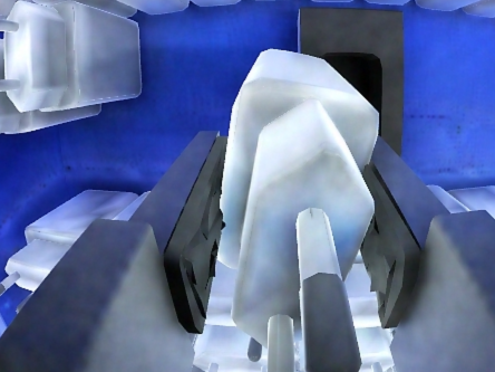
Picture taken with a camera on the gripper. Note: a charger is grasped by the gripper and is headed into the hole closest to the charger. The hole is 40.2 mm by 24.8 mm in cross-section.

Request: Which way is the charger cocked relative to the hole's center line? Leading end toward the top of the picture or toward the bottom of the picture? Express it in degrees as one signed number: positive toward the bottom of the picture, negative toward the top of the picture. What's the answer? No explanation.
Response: -10

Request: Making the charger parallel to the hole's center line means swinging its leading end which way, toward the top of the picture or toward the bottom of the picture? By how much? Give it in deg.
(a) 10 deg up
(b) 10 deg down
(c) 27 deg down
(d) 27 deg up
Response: b

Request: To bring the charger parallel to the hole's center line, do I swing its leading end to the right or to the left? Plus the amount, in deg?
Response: Right, 1 deg

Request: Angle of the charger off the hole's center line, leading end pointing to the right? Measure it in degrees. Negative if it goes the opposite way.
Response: -1

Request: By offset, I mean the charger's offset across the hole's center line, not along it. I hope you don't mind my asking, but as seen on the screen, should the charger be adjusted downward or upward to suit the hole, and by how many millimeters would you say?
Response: Upward, 0.9 mm

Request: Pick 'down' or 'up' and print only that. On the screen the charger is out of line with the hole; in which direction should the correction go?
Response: up

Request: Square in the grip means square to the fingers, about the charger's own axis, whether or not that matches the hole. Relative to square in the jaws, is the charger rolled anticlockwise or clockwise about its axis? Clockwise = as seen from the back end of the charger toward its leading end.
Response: Clockwise

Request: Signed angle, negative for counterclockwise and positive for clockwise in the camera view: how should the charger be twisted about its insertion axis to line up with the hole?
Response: -12°

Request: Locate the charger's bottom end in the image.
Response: (285, 111)

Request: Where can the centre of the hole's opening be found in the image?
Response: (350, 106)

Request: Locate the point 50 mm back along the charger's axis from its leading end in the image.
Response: (289, 187)

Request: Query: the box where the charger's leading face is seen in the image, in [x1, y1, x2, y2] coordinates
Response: [240, 45, 334, 170]

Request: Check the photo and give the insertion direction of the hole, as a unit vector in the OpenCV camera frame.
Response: [0.01, -0.18, 0.98]

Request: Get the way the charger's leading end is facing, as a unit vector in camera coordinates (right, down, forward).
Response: [-0.01, -0.36, 0.93]

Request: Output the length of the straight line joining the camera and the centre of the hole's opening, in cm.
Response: 12.2 cm

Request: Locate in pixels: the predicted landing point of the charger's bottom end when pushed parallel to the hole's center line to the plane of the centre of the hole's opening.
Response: (285, 108)

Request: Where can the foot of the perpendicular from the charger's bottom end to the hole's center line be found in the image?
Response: (357, 109)
